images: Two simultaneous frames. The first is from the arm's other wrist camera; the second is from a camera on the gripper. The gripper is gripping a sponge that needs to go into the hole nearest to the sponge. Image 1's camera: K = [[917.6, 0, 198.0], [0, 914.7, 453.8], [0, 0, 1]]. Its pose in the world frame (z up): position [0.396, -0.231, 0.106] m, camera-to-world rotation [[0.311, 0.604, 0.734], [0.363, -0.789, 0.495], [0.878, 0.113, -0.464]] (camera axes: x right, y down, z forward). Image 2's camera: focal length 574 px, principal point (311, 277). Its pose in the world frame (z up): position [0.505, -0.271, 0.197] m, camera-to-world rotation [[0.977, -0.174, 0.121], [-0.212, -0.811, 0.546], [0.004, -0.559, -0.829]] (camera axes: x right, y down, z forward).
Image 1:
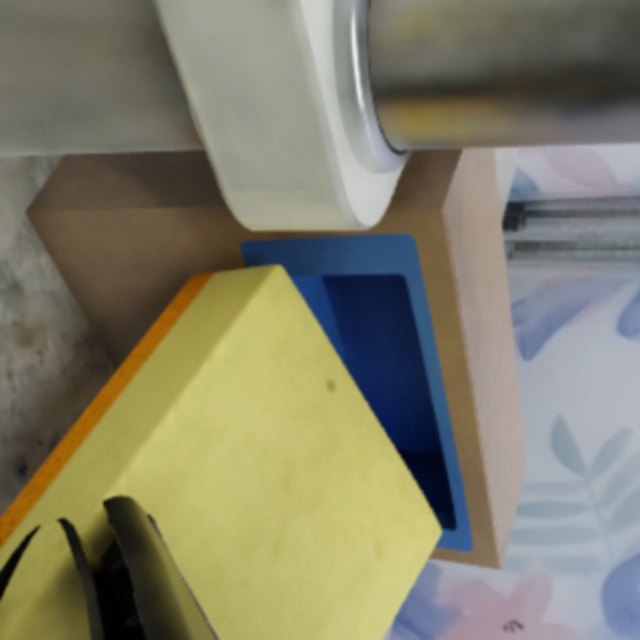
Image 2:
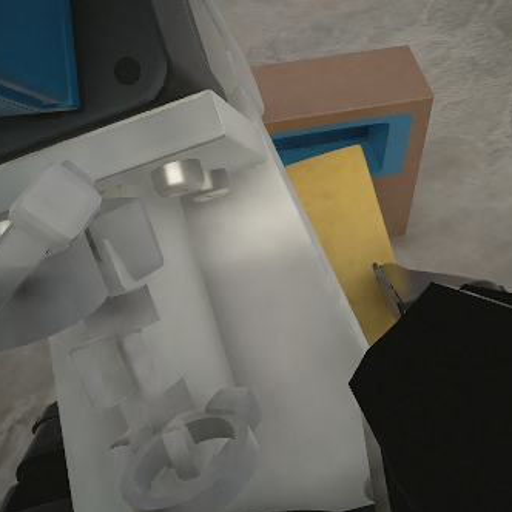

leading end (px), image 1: (330, 406)
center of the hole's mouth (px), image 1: (372, 417)
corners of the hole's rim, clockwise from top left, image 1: (262, 272), (405, 274), (459, 531), (350, 515)
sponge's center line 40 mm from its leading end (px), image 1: (211, 586)
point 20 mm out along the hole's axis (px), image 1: (342, 504)
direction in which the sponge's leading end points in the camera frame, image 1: [0.54, -0.76, 0.36]
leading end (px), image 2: (267, 187)
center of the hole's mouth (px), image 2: (286, 163)
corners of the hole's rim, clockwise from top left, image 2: (175, 154), (390, 120), (383, 171), (189, 203)
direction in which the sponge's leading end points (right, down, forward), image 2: [-0.24, -0.91, 0.34]
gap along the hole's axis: 4.6 mm
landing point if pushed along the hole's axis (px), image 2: (265, 177)
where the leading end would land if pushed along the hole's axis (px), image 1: (337, 387)
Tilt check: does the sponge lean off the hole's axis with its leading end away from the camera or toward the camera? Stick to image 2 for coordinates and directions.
toward
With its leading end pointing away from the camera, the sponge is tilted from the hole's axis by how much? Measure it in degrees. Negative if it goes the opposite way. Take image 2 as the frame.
-13
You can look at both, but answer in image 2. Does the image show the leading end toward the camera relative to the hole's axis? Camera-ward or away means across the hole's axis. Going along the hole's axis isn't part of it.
no
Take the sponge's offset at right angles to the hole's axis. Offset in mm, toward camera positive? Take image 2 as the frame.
-4.3 mm
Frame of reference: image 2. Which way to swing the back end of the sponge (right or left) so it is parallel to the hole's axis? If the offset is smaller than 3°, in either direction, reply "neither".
neither
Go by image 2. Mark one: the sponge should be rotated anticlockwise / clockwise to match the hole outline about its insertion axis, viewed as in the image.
clockwise
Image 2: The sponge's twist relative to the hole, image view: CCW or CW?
CCW
